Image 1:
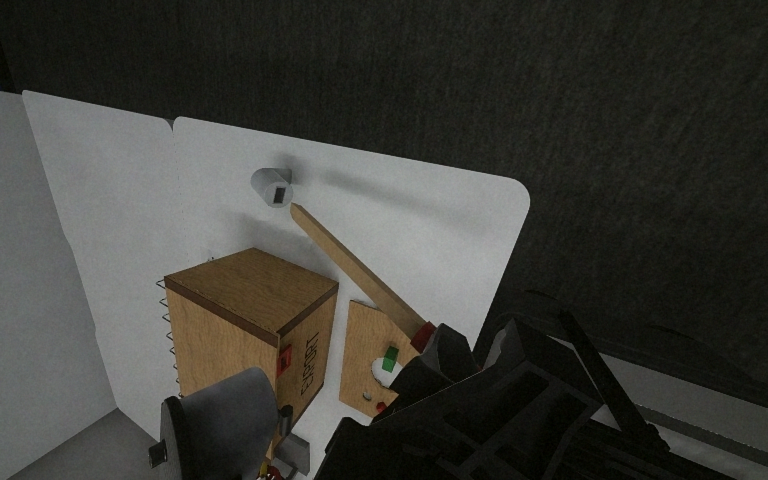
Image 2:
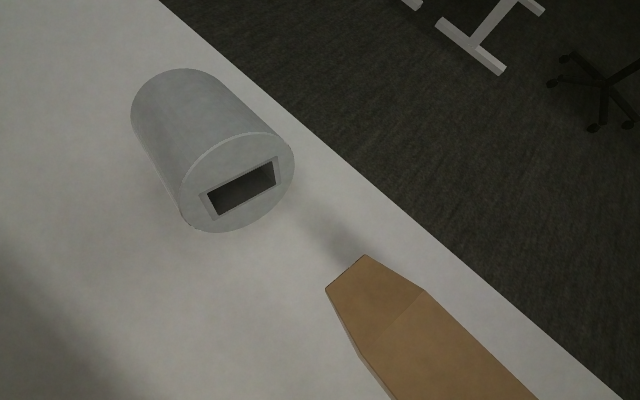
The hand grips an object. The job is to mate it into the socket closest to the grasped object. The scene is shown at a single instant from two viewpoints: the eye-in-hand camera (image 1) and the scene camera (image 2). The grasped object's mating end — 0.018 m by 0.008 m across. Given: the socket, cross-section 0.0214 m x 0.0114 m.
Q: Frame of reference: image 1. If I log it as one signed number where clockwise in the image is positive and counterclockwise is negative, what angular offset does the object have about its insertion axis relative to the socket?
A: -5°
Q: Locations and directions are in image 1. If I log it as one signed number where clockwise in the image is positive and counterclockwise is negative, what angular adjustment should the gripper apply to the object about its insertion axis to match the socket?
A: 5°
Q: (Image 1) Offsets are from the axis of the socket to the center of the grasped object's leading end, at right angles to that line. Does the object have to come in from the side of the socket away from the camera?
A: No
